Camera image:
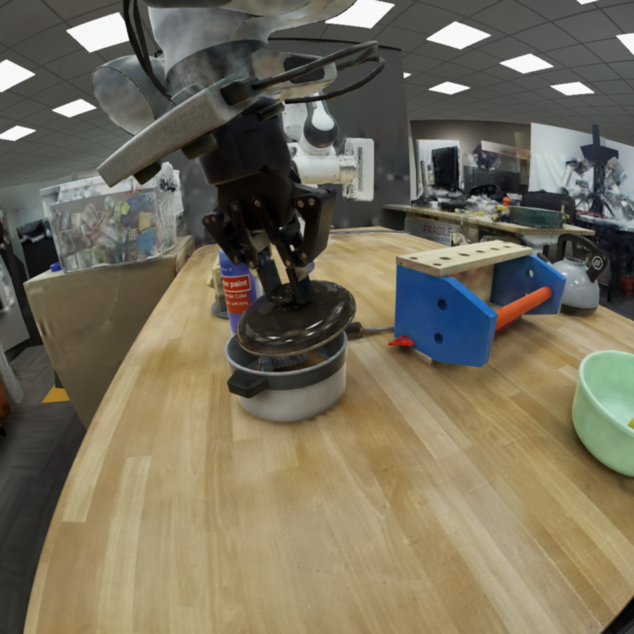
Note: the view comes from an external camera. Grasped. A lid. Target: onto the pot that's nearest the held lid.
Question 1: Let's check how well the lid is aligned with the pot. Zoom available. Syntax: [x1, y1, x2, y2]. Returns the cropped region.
[160, 210, 410, 460]
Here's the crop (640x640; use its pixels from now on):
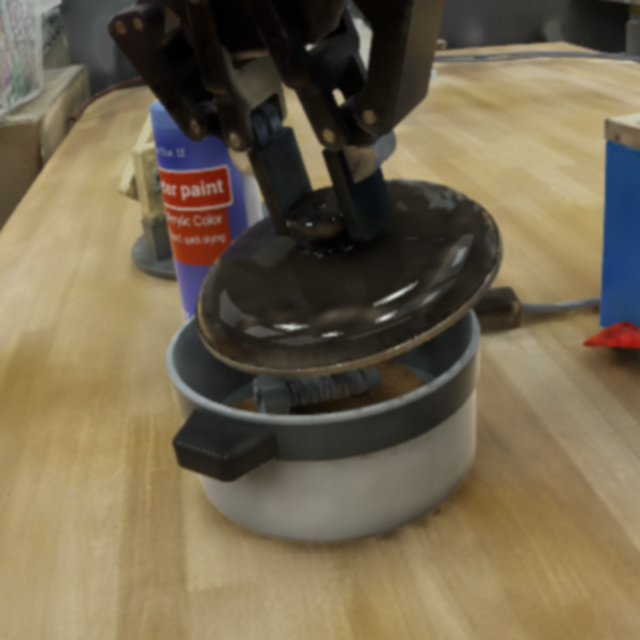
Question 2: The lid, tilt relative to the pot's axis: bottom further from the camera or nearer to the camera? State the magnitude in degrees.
7° further
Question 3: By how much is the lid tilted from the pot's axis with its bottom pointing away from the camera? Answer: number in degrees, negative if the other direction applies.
7
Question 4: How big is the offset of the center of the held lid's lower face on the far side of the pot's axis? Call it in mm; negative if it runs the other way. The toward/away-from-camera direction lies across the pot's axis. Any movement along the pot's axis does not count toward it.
6
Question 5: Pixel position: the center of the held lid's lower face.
(346, 274)
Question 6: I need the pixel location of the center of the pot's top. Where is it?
(321, 331)
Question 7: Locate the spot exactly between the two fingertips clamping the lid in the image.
(335, 225)
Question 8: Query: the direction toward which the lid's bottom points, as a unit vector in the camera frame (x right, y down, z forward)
[0.24, 0.82, 0.52]
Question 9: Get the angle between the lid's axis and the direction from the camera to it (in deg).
60
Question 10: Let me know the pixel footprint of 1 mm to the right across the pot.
2.5
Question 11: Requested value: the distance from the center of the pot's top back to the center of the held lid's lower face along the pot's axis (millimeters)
20
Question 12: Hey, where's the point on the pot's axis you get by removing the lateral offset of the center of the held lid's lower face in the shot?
(315, 284)
